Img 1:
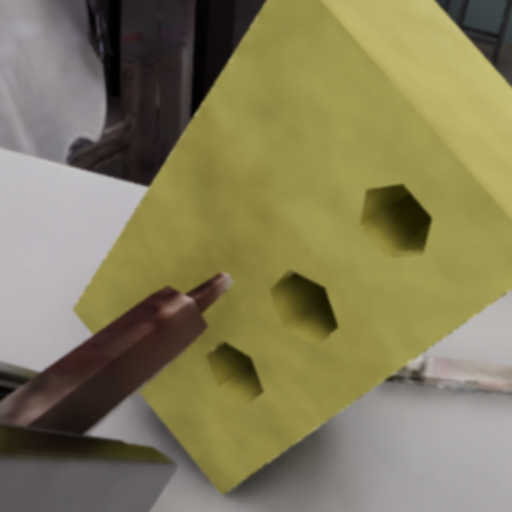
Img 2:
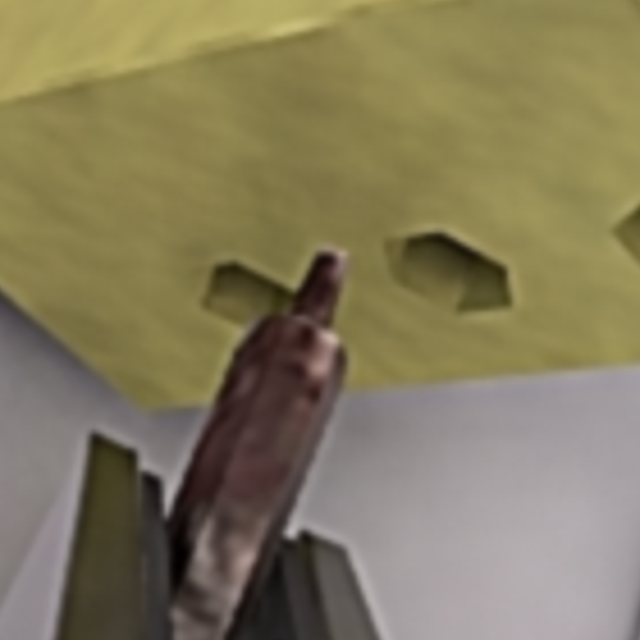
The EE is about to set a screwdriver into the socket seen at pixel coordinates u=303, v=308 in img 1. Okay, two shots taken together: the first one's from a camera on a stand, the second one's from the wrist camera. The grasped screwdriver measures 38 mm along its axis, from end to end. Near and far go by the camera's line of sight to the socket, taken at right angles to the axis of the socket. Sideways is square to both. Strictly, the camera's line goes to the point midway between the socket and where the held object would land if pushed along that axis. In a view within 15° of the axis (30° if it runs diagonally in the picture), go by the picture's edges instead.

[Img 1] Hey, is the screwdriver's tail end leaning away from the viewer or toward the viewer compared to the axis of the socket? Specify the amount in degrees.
Away, 7°
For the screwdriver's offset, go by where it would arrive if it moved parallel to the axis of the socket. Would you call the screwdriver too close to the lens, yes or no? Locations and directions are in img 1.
No
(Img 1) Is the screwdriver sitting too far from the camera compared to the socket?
Yes
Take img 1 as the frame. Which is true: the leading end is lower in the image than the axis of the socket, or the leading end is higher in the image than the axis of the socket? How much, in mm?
Higher, 8.9 mm
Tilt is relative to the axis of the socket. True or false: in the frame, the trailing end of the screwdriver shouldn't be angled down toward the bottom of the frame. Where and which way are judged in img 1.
True
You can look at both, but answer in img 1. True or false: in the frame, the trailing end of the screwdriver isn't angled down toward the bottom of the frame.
False
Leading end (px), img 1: (226,279)
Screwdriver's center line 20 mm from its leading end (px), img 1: (80,391)
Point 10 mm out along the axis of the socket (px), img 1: (249,350)
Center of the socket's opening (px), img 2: (448,274)
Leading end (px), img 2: (334,254)
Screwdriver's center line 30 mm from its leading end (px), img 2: (185,625)
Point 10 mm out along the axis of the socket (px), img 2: (409,383)
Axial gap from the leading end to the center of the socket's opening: 4.4 mm
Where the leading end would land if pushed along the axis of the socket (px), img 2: (352,206)
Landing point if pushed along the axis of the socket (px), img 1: (250,264)
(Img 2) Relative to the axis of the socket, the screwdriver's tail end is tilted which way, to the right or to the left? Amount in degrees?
Left, 1°
